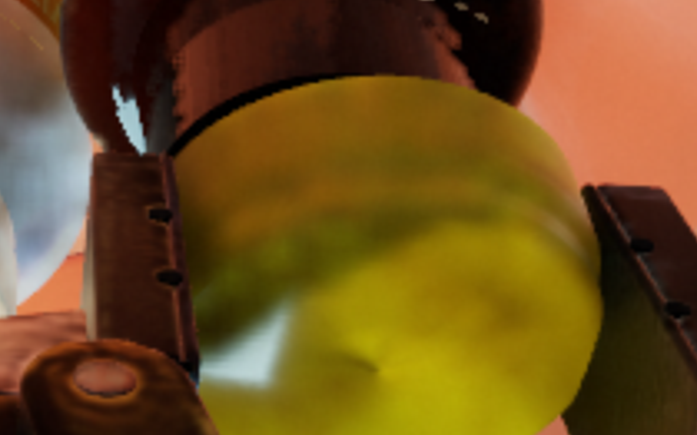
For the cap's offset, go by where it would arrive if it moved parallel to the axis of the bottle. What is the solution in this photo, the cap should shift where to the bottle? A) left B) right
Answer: A
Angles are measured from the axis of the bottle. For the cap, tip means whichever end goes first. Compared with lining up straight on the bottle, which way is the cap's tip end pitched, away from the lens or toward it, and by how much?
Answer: Toward the lens, 4°
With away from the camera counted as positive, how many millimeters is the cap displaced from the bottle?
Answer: 0.7 mm
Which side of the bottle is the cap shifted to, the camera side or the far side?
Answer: The far side, 0.7 mm.
